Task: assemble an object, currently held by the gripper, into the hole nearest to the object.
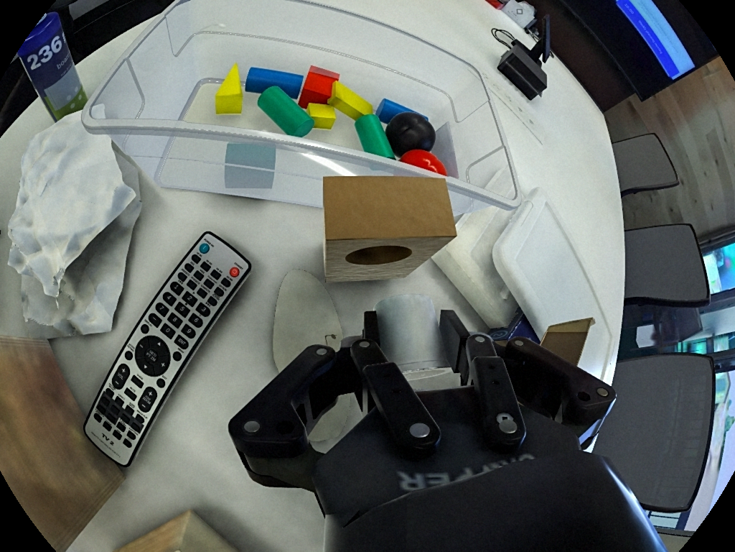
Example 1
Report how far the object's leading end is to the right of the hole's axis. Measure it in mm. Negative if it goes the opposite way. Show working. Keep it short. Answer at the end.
Leading end at [402, 304], hole at [378, 256]
Gap along the axis ≈ 31.9 mm
Pushed straight in, it lands at [396, 255]
Its miss has a component of 18.1 px right
Scale that way ≈ 1.57 px/mm
Offset = 18.1 / 1.57 = 11.5 mm
Answer: 11.5
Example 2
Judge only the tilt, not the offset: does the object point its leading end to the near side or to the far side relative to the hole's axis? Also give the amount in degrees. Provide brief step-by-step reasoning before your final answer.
If it were straight, the object would be seen about 85° from end-on
It's seen about 70° from end-on
Its rear end leans 85 - 70 = 15° to the near side, so its leading end points to the far side
Answer: far side, 15°
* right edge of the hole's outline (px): [412, 252]
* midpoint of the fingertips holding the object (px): [407, 322]
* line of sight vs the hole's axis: 74°
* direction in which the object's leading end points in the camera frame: [-0.09, -0.89, 0.45]
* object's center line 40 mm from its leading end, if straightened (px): [408, 368]
